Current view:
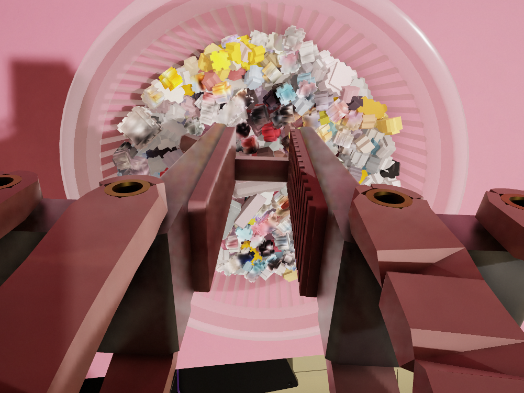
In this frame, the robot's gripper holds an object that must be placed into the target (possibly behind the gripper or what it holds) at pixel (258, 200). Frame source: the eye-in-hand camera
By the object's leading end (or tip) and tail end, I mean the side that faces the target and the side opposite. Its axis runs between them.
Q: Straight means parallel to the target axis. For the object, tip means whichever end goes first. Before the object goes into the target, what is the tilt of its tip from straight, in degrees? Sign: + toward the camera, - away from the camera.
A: -8°

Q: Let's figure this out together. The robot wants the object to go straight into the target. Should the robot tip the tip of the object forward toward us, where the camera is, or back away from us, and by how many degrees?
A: Forward toward us, 8 degrees.

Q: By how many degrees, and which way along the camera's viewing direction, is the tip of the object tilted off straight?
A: 8° away from the camera

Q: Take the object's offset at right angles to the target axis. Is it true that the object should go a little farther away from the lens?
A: Yes

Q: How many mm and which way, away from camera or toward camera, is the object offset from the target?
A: 19 mm toward the camera.
